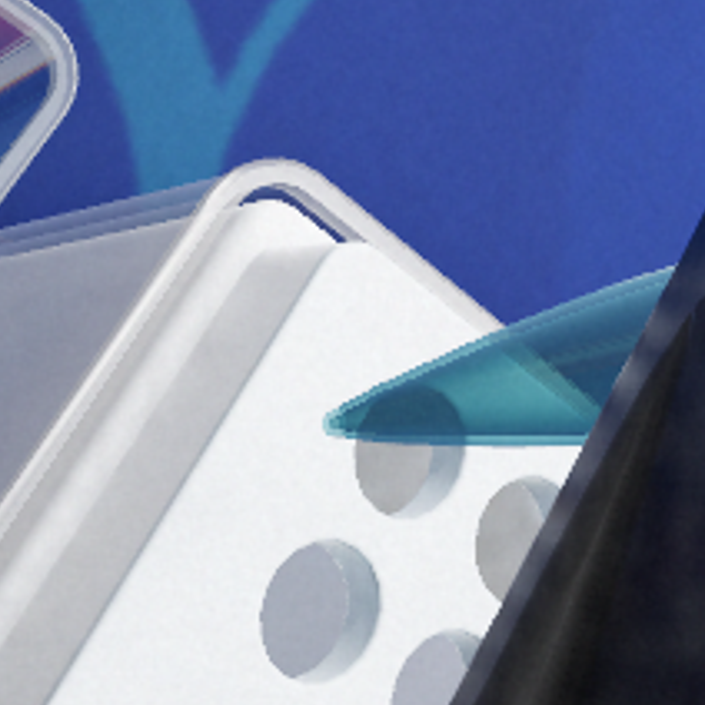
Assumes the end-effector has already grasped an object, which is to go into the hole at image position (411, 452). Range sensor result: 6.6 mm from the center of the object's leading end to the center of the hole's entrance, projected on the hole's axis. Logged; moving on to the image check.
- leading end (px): (334, 423)
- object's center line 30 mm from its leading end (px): (543, 380)
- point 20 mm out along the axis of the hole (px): (611, 450)
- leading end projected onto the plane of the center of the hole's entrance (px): (275, 424)
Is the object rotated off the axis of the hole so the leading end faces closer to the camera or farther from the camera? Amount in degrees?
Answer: farther, 13°
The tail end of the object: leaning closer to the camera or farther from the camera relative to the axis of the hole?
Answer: closer
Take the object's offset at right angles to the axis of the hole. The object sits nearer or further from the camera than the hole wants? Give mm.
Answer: Nearer, 9.4 mm.
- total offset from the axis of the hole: 9.6 mm
